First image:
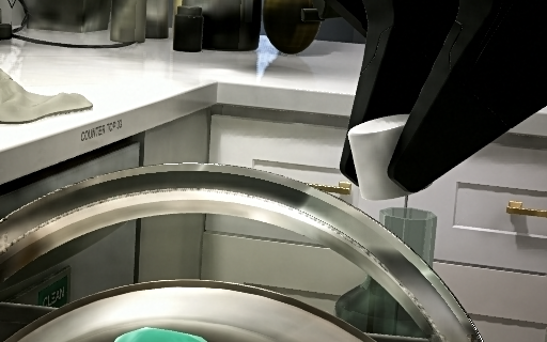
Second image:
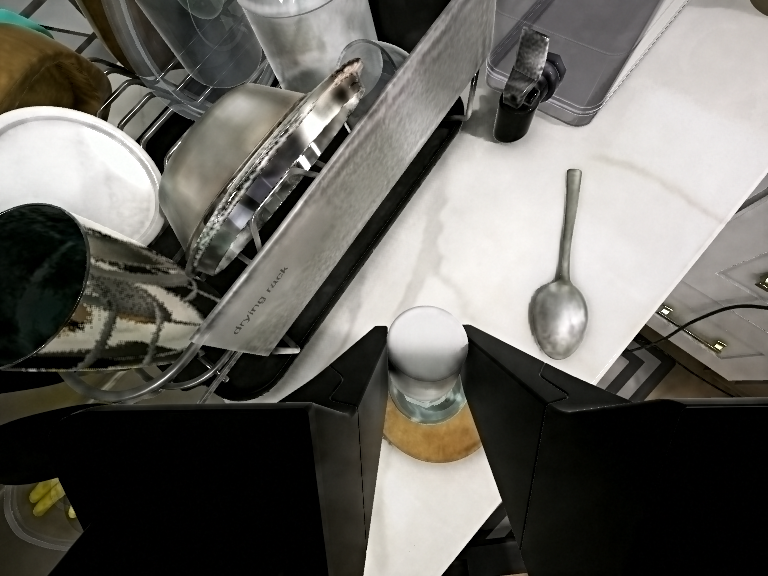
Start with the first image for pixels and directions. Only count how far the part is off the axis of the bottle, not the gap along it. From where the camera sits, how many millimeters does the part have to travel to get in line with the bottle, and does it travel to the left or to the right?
3.9 mm, to the right
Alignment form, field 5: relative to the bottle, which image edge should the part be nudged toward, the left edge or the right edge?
Right edge
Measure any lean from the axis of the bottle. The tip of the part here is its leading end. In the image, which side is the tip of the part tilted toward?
Right
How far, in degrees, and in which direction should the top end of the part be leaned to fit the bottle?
17° to the right
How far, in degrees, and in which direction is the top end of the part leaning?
17° to the left
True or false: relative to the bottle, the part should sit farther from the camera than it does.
True
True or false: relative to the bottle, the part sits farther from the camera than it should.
False
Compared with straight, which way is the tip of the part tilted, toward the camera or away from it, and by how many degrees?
Away from the camera, 4°
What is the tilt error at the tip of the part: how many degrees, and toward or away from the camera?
4° away from the camera
